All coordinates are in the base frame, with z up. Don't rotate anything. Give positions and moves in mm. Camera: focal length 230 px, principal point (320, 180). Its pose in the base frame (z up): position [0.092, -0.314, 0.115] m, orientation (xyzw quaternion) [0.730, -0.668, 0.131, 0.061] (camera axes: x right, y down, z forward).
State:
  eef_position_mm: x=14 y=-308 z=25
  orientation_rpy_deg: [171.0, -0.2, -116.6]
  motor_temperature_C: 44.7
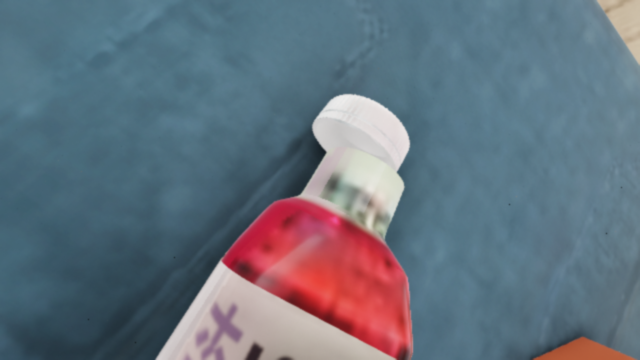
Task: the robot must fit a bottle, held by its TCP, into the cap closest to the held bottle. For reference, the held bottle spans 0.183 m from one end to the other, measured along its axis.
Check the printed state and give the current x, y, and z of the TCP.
x=14 y=-308 z=25
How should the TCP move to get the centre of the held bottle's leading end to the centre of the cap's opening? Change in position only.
x=9 y=4 z=-3
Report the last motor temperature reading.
44.7 C
